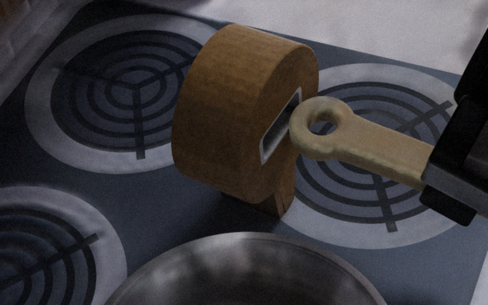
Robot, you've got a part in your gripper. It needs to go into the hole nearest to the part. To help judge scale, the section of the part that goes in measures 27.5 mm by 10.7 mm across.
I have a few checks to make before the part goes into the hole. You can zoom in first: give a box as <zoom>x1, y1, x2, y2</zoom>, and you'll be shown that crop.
<zoom>220, 0, 470, 250</zoom>
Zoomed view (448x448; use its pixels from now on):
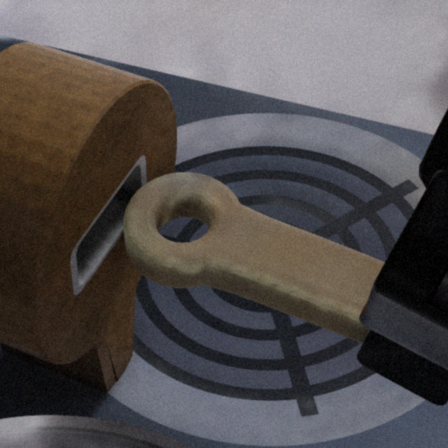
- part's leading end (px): (130, 208)
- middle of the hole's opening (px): (110, 224)
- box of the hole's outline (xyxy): [76, 166, 141, 283]
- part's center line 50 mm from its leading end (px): (328, 288)
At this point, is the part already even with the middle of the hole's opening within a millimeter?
yes
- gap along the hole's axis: 0.8 mm
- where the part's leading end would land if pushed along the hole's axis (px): (127, 207)
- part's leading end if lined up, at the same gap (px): (113, 225)
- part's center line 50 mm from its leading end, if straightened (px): (330, 278)
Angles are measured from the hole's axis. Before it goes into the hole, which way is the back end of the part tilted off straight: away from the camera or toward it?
The back end is tilted 3° away from the camera.
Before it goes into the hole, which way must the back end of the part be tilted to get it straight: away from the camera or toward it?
The back end must be tilted 3° toward the camera.
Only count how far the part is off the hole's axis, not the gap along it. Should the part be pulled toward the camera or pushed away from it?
pulled
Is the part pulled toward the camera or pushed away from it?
pushed
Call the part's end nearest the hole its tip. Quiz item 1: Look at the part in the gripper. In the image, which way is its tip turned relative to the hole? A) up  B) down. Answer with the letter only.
A
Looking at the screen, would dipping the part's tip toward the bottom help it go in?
Yes
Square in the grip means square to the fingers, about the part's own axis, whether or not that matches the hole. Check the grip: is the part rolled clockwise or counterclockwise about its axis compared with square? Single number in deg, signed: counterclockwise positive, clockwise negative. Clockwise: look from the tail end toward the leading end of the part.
7
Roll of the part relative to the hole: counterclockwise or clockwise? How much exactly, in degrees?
counterclockwise, 7 degrees
